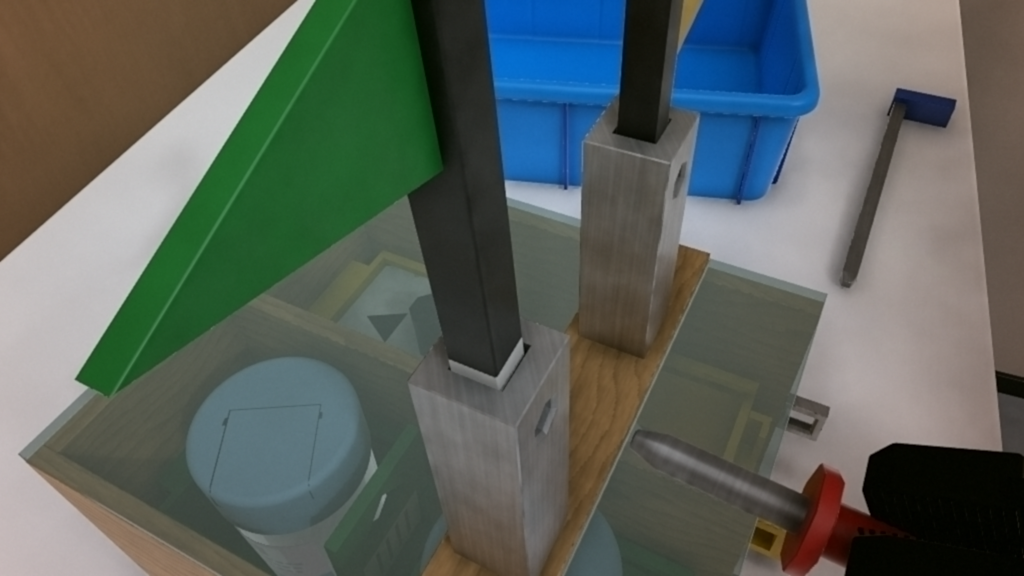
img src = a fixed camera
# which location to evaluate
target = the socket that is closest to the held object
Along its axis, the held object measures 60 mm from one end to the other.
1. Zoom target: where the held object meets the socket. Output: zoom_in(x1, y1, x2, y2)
zoom_in(520, 216, 880, 576)
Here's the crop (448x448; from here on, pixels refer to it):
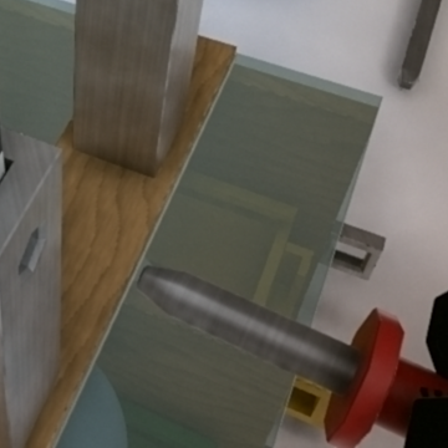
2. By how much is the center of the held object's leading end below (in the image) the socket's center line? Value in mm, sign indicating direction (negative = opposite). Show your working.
Leading end at (140, 276), socket at (31, 252)
Gap along the axis ≈ 15.5 mm
Pushed straight in, it lands at (31, 232)
Its miss has a component of 18.8 px up in the image
Scale that way ≈ 7.42 px/mm
Offset = 18.8 / 7.42 = 2.5 mm
Final answer: -2.5
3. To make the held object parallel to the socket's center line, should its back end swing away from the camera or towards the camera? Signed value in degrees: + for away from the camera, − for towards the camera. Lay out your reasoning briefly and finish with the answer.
Leading end at (140, 276)
30 mm back along its center line: (375, 384)
If it were straight, that would be at (382, 374)
The difference has a component of 2.5 px away from the camera
At about 1.11 px/mm, that's 2.5 / 1.11 = 2.3 mm
Its back end leans asin(2.3 / 30) = 4° that way, so its leading end points towards the camera
Final answer: -4
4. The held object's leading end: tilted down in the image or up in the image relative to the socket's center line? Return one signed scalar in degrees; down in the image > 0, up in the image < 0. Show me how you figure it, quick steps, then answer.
Leading end at (140, 276)
30 mm back along its center line: (375, 384)
If it were straight, that would be at (382, 374)
The difference has a component of 12.0 px down in the image
At about 8.58 px/mm, that's 12.0 / 8.58 = 1.4 mm
Its back end leans asin(1.4 / 30) = 3° that way, so its leading end points up in the image
Final answer: -3
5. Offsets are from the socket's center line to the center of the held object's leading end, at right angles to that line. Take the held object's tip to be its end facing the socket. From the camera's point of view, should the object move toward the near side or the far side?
Toward the far side.
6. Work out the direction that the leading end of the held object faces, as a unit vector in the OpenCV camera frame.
[-0.89, -0.37, 0.28]
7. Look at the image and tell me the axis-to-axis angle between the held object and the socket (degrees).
5
